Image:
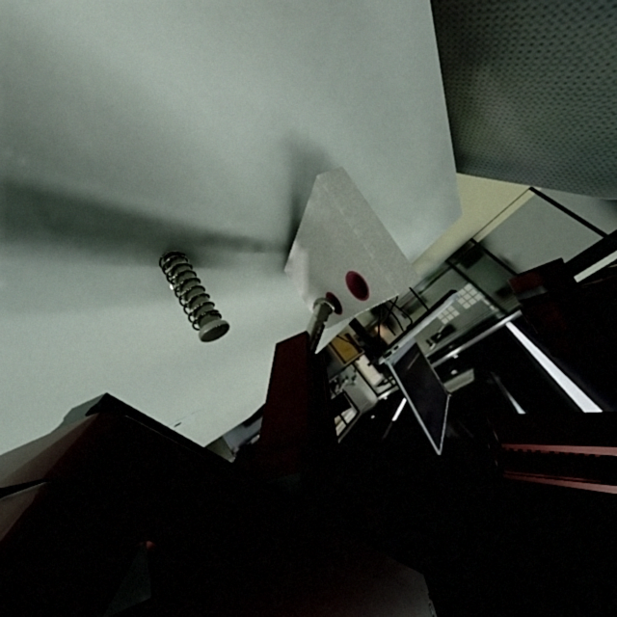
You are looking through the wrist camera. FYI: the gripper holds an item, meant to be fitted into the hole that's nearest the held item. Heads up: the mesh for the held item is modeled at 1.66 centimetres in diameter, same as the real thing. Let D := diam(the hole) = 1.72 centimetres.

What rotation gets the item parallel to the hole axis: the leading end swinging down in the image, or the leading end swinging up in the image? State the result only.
down

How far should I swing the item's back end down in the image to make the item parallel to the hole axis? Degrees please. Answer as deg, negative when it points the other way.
-25

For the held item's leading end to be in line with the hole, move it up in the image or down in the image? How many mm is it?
down, 2.6 mm

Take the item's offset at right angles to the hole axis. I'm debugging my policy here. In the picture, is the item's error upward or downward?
Upward

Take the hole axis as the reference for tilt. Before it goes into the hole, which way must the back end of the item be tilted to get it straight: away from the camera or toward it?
The back end must be tilted 26° away from the camera.

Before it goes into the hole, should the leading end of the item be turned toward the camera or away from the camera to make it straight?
toward

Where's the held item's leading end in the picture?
(324, 305)

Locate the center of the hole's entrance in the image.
(333, 303)

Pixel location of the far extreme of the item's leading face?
(319, 310)

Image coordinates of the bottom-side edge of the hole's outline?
(339, 312)

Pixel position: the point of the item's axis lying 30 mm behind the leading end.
(312, 334)

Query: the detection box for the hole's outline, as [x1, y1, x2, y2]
[326, 293, 341, 313]

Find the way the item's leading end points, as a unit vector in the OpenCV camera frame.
[0.32, -0.68, 0.67]

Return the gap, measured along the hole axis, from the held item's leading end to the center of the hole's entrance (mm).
8.0 mm

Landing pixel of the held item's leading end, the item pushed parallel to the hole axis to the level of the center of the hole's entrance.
(332, 300)
